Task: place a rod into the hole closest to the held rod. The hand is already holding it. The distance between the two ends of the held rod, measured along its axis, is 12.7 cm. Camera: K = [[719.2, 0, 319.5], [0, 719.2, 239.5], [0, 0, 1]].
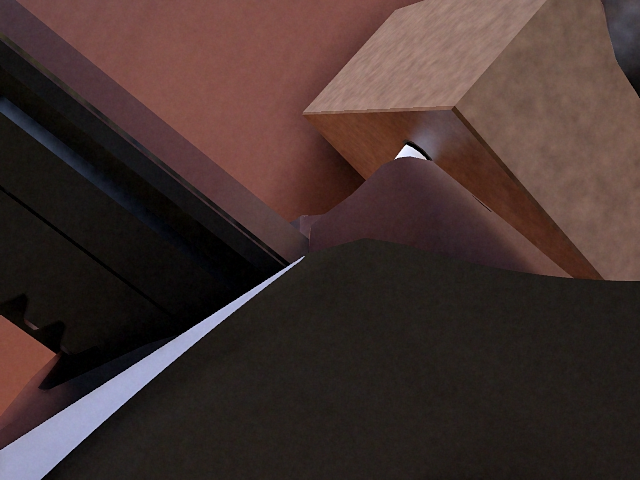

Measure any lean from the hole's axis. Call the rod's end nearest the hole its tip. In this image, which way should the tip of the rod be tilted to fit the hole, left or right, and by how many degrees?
Right, 4 degrees
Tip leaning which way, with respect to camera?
Toward the camera.
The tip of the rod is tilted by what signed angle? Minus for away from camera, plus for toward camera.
+5°
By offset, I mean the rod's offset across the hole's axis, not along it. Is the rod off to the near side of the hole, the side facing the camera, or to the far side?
near
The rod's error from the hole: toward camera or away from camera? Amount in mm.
Toward camera, 2.4 mm.
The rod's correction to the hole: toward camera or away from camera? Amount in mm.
Away from camera, 2.4 mm.
